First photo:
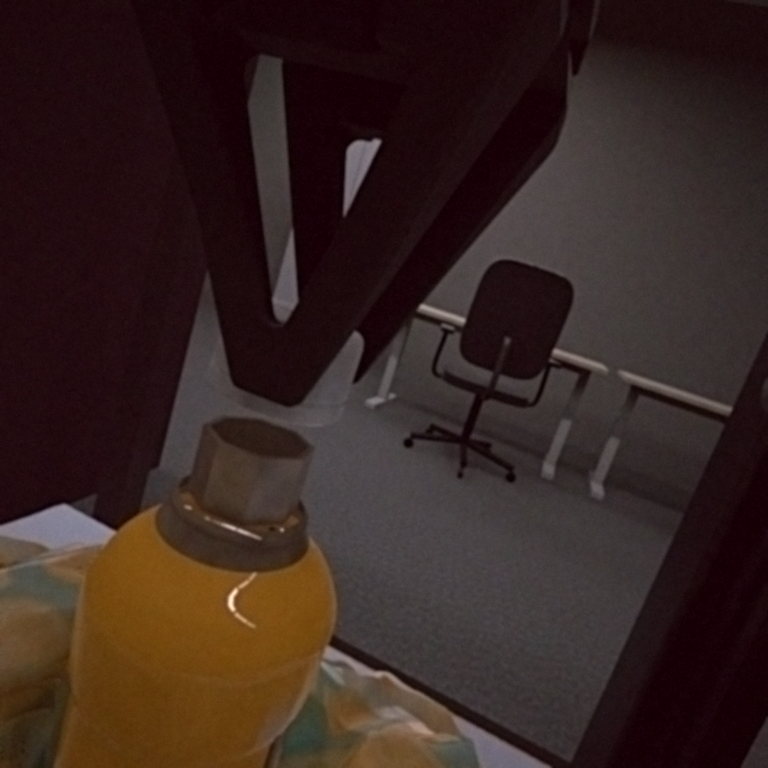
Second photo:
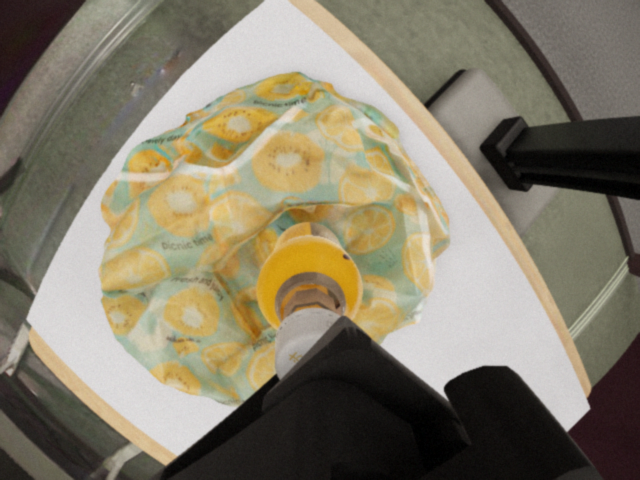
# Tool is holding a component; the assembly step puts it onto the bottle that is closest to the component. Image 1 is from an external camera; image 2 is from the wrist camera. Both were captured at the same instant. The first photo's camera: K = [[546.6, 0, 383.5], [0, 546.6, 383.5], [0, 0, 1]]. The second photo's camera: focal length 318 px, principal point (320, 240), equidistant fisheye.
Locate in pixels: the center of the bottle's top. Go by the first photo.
(261, 436)
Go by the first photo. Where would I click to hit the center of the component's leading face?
(275, 395)
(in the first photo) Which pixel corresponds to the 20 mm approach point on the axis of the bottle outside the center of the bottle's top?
(284, 355)
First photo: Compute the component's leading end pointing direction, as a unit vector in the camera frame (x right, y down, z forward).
[-0.35, 0.91, 0.23]
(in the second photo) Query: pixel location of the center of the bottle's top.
(311, 327)
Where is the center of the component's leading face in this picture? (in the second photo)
(313, 340)
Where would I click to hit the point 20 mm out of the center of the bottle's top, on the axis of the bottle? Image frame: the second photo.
(312, 351)
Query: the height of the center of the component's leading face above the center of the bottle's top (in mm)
10.5 mm
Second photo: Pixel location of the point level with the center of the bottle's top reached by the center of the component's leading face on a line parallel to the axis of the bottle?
(312, 328)
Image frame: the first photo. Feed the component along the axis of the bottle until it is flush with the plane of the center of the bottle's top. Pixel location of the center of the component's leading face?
(263, 437)
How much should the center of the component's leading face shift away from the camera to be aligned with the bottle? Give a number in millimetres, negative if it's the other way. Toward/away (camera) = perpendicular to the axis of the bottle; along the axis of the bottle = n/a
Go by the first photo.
0.1
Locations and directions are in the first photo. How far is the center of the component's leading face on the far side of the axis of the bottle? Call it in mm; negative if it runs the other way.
-0.1
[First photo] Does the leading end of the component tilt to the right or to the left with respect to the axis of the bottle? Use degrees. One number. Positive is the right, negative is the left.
-2.4
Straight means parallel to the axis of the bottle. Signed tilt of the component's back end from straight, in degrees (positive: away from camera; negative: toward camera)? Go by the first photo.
-2.6°
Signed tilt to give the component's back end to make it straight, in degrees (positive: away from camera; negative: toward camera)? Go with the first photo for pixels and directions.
+2.6°
